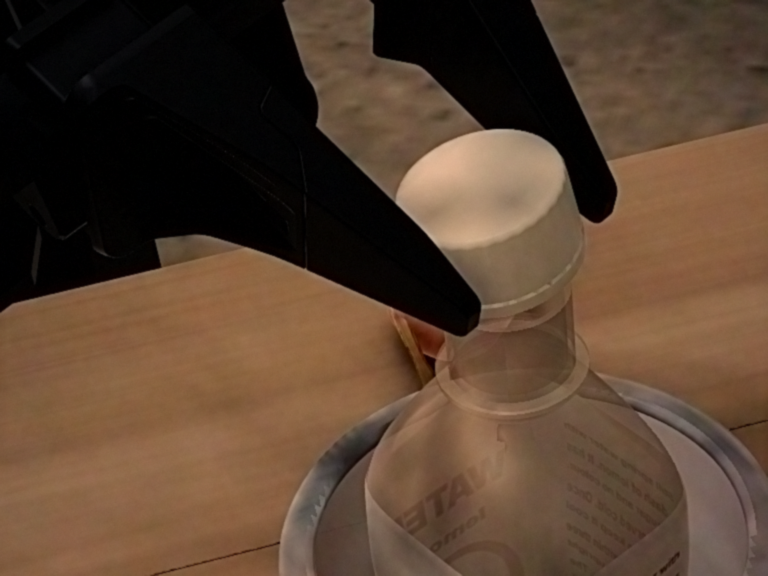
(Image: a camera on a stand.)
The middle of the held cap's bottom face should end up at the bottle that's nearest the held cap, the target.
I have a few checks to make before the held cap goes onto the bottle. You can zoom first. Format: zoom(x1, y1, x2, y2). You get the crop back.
zoom(370, 120, 630, 380)
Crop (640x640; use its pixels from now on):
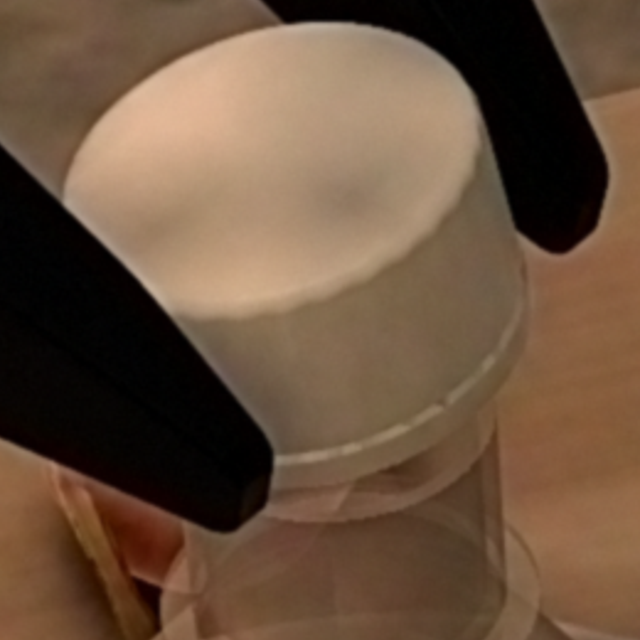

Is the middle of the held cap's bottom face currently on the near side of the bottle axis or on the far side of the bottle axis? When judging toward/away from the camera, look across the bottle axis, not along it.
far side

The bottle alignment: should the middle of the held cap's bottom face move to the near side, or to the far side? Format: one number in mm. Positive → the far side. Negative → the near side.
-3.7

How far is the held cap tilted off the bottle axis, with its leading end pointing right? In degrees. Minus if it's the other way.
10

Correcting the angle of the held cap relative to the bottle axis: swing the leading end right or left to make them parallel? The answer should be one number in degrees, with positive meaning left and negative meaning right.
10

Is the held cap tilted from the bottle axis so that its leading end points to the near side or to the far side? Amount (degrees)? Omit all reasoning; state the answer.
far side, 3°

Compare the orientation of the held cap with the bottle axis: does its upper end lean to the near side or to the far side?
near side
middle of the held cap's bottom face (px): (326, 341)
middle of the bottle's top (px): (333, 415)
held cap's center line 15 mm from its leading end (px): (279, 196)
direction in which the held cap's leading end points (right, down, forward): [0.28, 0.71, 0.65]
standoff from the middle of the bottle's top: 4.3 mm
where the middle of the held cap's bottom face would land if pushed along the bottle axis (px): (331, 385)
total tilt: 10°
